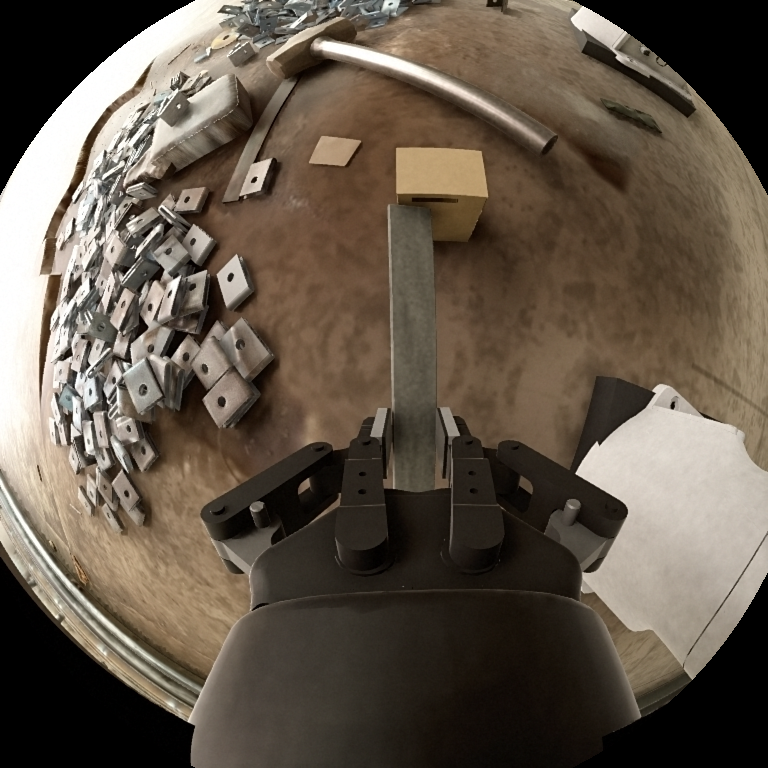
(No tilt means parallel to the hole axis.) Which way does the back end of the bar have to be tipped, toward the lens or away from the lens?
Toward the lens
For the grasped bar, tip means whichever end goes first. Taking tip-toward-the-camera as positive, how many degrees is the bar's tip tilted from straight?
3.3 degrees
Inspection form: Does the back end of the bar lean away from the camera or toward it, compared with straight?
The back end leans 3.3° away from the camera.
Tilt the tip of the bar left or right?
Right
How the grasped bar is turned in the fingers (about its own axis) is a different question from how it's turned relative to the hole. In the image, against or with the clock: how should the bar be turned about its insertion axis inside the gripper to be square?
against the clock
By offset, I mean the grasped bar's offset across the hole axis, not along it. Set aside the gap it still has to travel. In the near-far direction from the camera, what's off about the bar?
It's too far from the camera.
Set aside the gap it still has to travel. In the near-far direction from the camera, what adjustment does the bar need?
Move it nearer the camera.
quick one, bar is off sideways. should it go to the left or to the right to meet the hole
to the right
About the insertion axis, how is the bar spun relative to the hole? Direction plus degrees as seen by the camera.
CW 16.6°
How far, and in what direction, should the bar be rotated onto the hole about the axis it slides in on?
16.6 degrees counterclockwise
